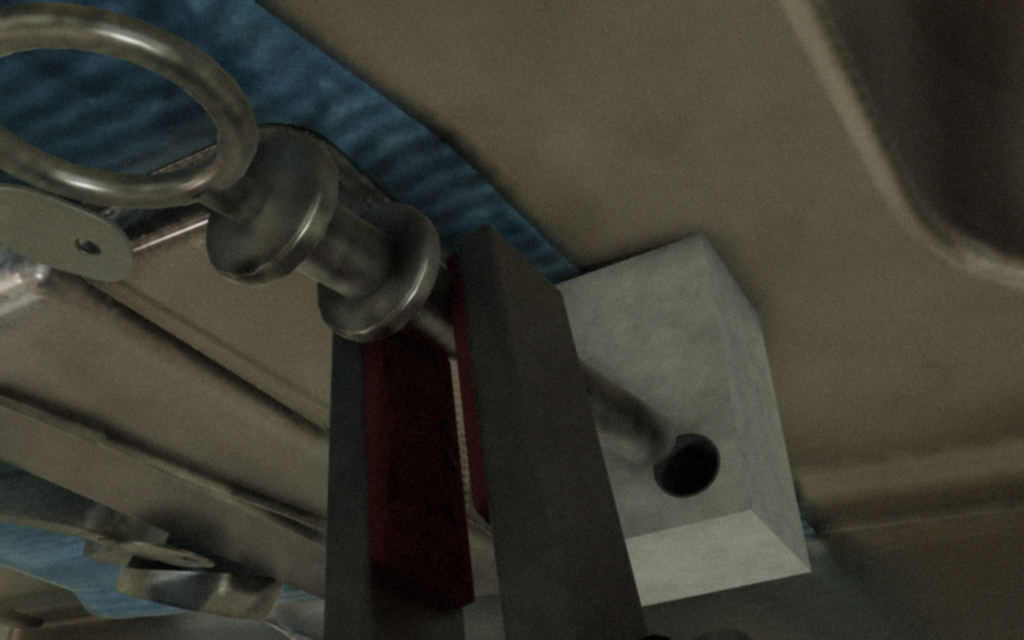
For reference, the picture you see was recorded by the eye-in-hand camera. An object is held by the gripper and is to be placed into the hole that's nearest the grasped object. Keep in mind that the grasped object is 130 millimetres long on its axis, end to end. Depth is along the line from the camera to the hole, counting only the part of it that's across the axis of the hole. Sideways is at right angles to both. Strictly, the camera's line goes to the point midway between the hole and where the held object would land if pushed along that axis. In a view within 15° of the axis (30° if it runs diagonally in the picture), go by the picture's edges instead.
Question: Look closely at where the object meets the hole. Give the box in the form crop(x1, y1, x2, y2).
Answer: crop(520, 330, 740, 550)
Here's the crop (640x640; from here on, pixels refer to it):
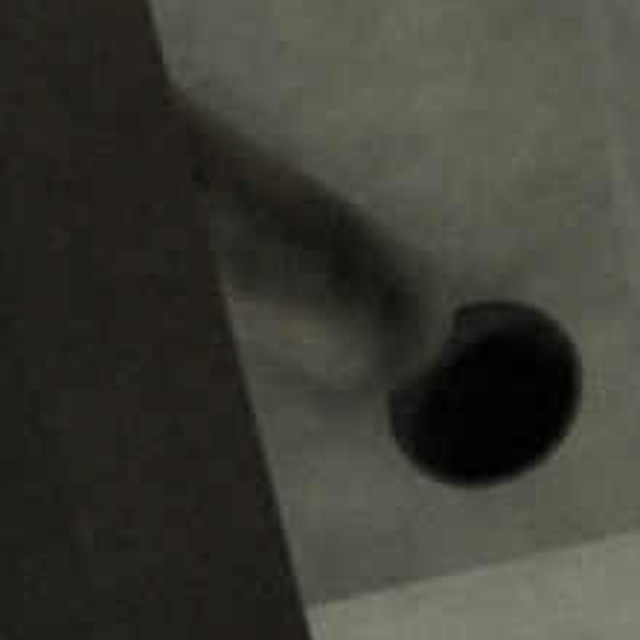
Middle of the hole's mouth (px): (483, 393)
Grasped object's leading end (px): (390, 323)
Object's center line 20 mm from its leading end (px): (229, 228)
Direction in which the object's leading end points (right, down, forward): [0.56, 0.36, 0.75]
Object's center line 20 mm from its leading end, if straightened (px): (252, 190)

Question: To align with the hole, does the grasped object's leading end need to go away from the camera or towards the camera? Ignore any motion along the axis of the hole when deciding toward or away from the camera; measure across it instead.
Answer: Towards

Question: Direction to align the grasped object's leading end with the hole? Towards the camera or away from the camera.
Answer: Towards

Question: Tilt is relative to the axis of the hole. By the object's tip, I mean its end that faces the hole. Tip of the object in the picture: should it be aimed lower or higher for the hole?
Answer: lower

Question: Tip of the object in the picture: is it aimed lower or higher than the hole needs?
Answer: higher
